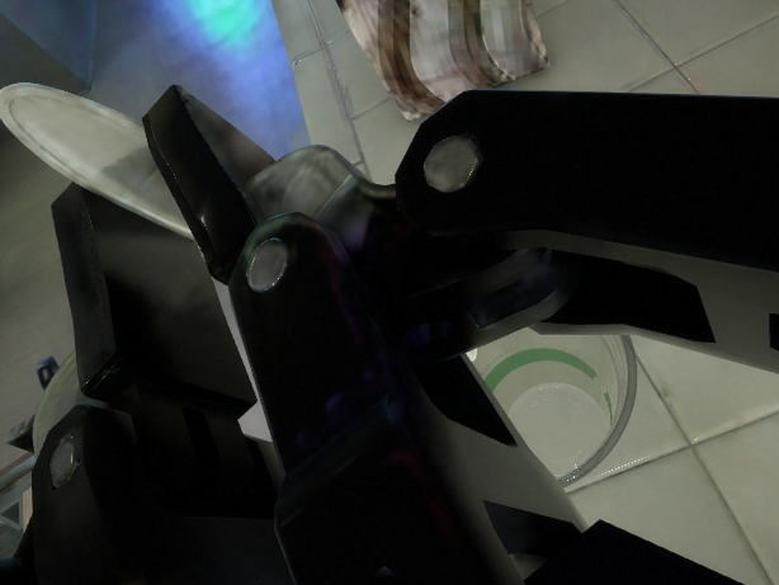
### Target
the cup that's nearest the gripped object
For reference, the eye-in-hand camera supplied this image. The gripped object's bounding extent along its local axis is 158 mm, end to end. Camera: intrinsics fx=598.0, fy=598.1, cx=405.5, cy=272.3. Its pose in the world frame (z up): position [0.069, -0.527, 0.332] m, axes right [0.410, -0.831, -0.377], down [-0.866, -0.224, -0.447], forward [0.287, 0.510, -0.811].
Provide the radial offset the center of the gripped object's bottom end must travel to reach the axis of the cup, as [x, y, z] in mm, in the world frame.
[9.1, -0.6, 0.0]
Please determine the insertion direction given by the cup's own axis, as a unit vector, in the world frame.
[0.00, 0.00, -1.00]
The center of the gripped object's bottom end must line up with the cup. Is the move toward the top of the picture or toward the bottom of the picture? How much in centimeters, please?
up, 0.79 cm
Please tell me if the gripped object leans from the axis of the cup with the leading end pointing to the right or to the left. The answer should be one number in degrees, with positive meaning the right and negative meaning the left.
+4.2
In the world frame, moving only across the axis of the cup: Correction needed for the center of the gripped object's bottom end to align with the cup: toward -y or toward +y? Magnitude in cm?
-y, 0.06 cm
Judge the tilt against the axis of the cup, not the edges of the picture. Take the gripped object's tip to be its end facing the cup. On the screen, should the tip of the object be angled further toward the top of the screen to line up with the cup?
No
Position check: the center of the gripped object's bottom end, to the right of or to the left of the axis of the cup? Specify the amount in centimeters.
left, 0.45 cm
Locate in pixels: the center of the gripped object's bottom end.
[470, 361]
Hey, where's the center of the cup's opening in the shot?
[506, 369]
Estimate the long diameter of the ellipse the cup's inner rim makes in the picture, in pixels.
231 px
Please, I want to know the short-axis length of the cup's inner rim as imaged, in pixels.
218 px
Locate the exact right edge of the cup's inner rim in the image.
[627, 353]
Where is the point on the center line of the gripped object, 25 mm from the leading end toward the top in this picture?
[442, 344]
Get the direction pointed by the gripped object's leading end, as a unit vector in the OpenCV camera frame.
[0.44, 0.33, 0.84]
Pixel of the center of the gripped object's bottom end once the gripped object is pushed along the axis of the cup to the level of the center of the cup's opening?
[496, 390]
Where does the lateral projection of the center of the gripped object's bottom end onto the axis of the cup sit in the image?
[482, 337]
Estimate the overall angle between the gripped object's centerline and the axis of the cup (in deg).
8.0 deg
